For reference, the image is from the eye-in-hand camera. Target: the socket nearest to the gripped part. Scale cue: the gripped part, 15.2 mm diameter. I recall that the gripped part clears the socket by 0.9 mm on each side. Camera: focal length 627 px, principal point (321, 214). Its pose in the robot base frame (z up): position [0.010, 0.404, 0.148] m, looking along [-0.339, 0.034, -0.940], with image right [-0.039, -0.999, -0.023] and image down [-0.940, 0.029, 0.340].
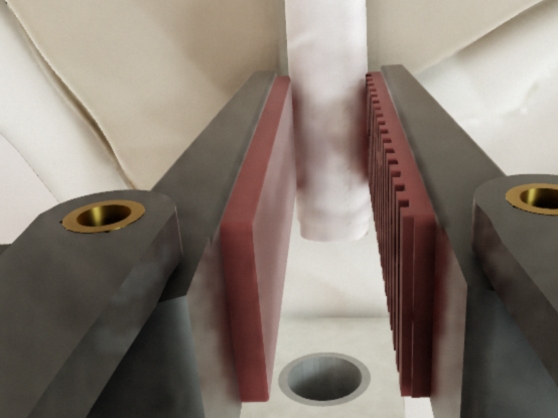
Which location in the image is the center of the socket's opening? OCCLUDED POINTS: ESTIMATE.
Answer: (324, 377)
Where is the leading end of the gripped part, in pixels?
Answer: (334, 233)
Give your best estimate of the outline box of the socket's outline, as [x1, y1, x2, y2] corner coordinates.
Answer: [286, 356, 361, 400]
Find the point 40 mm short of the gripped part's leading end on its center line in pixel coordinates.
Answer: (326, 31)
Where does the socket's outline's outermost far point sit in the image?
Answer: (323, 356)
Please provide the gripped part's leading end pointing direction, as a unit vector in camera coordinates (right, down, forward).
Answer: [0.04, 0.97, 0.23]
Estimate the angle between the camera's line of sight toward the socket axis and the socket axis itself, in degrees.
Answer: 56°
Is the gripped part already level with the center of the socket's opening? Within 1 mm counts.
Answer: no
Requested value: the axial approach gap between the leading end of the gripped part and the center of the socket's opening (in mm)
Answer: 34.7 mm
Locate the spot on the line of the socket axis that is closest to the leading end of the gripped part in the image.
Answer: (318, 233)
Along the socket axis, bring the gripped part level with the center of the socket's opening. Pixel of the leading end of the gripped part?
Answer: (339, 377)
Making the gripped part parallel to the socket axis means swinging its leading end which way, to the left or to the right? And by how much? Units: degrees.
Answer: 0°
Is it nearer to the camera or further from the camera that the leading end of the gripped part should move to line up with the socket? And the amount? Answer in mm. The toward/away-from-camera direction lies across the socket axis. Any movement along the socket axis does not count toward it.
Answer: further, 0.3 mm
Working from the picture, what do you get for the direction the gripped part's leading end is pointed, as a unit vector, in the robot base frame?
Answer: [-0.99, -0.01, 0.11]
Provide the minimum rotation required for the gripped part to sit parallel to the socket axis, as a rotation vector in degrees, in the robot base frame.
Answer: [0, -6, 0]
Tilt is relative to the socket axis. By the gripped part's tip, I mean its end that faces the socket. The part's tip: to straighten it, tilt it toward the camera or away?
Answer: Away, by 6°.
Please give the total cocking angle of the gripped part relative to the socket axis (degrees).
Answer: 6°
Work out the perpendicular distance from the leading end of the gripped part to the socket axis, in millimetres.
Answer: 3.4 mm
